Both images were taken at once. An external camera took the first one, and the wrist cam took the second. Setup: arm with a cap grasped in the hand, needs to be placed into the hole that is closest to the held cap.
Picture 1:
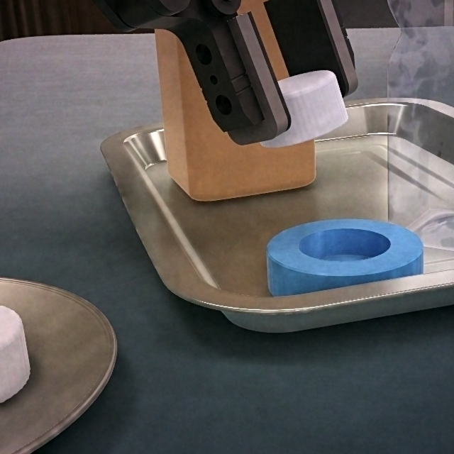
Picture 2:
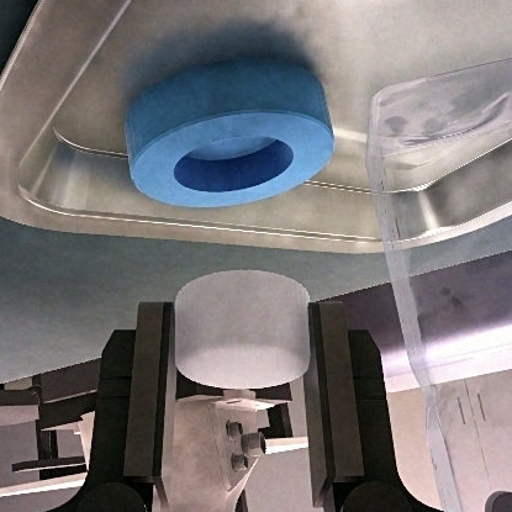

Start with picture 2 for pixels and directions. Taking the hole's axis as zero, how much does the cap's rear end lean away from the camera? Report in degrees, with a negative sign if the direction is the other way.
-12.0
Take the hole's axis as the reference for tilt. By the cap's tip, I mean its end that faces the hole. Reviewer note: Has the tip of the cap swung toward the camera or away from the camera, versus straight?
The tip has swung 12.0° away from the camera.
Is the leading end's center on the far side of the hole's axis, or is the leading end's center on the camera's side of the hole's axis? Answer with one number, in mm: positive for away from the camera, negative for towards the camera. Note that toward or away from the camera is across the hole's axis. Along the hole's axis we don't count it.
-12.1
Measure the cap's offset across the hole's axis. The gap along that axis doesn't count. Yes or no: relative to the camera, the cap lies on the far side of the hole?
No
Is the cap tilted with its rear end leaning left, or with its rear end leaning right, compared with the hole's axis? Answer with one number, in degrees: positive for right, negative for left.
-7.5
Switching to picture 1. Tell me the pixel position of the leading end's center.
[304, 131]
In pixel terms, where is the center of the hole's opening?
[344, 244]
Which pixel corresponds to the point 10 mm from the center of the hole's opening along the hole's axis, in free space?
[343, 215]
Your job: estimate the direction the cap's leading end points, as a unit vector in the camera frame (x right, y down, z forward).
[0.30, 0.91, 0.29]
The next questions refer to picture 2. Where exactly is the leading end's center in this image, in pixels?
[242, 300]
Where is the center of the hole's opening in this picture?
[233, 166]
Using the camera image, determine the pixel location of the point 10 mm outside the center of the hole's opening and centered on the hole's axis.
[239, 203]
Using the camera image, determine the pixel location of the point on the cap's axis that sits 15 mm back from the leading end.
[243, 365]
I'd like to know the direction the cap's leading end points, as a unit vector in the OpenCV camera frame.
[-0.01, -0.90, 0.44]
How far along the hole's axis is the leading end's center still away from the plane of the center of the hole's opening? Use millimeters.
37.7 mm
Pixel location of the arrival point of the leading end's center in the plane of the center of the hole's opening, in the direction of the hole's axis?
[217, 146]
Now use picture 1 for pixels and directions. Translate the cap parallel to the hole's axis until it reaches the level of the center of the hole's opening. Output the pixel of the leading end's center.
[308, 240]
